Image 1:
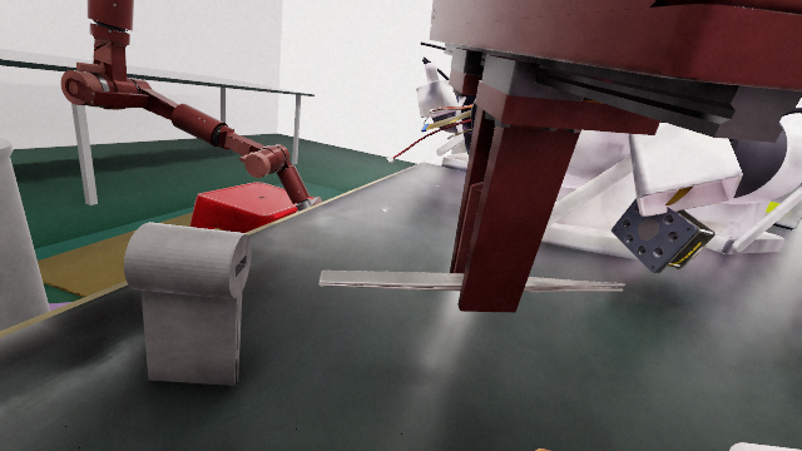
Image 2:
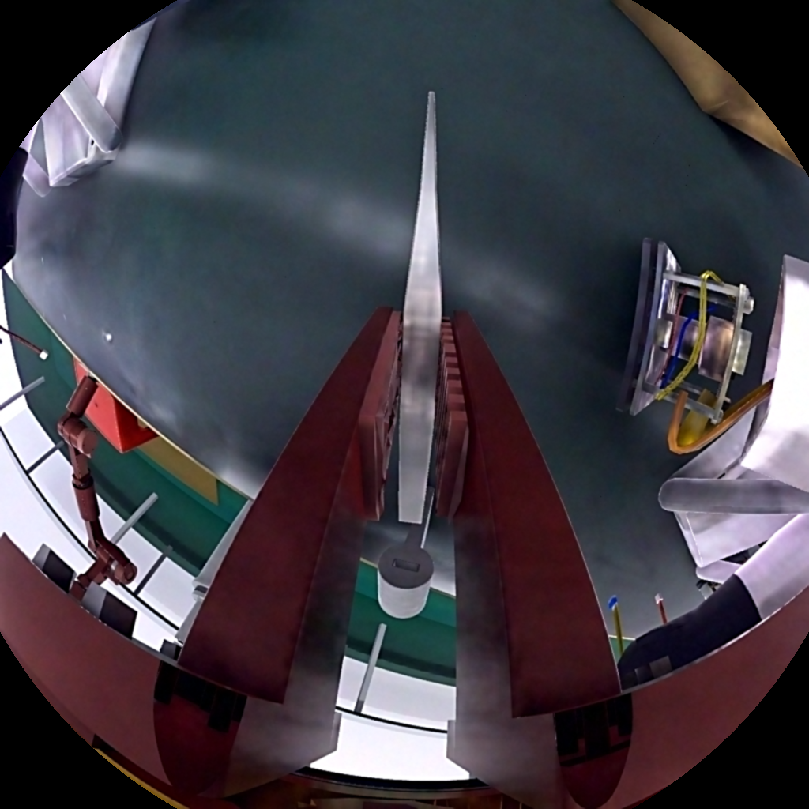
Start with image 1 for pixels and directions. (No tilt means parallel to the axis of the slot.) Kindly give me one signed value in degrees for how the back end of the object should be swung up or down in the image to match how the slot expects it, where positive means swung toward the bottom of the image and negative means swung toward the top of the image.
+4°
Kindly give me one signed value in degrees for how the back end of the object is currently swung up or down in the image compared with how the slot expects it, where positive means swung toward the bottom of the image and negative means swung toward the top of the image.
-4°
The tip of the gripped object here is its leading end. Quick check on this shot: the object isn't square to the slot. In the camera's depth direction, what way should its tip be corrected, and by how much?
Toward the camera, 2°
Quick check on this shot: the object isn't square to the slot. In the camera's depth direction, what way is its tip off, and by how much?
Away from the camera, 2°
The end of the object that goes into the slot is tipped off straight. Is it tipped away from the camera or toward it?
away
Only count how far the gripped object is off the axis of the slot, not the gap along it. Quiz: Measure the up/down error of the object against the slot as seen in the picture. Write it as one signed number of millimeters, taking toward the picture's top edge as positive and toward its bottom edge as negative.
-1.4 mm
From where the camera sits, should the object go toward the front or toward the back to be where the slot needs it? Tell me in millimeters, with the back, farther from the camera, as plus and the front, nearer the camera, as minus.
-1.4 mm
